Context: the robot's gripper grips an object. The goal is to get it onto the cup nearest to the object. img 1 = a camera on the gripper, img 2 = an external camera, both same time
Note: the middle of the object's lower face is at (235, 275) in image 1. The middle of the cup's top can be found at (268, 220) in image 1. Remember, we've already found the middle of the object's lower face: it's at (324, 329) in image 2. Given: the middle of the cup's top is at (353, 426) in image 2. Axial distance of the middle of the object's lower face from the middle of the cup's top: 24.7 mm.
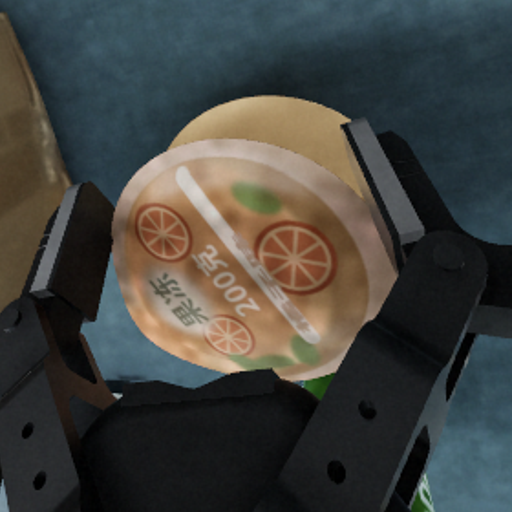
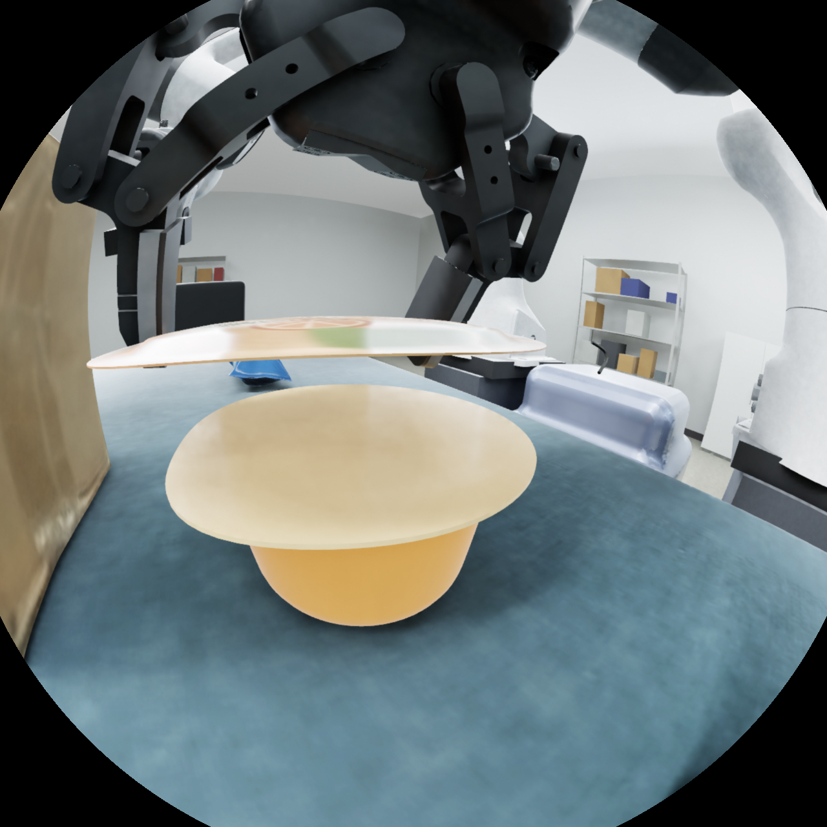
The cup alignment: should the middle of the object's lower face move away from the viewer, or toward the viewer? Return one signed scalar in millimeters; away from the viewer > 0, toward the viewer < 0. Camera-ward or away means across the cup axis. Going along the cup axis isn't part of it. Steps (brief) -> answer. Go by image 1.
Image 1: leading end at (235, 275), cup at (268, 220)
Image 2: leading end at (324, 329), cup at (353, 426)
Let g be the gap along the axis, d the offset away from image 1's camera, and s the offset to the right in image 1
s ≈ -6.6 mm
In image 1 it looks 19.0 mm out along the axis: 0.58 g + 0.82 d + 0.03 s = 19.0
In image 2 it looks 21.1 mm out along the axis: 0.94 g - 0.35 d - 0.03 s = 21.1
Solving: g = 24.5 mm, d = 6.1 mm
Answer: -6.1
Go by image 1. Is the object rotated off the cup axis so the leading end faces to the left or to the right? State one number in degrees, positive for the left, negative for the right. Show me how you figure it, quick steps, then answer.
Leading end at (235, 275)
10 mm back along its center line: (227, 298)
If it were straight, that would be at (228, 298)
The difference has a component of 0.9 px to the left
At about 3.41 px/mm, that's 0.9 / 3.41 = 0.3 mm
Its back end leans asin(0.3 / 10) = 2° that way, so its leading end points to the right
Answer: -2
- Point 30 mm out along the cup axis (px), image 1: (256, 278)
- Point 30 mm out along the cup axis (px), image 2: (357, 306)
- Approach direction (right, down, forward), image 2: [-0.07, 0.95, 0.31]
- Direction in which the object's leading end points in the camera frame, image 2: [-0.05, 0.95, 0.31]
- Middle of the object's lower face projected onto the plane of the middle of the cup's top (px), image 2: (324, 434)
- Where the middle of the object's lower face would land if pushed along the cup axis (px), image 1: (247, 228)
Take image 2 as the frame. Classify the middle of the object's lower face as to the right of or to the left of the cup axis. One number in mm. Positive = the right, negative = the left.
-7.3
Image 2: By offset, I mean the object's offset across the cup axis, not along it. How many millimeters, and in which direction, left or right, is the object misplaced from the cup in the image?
7.3 mm, left
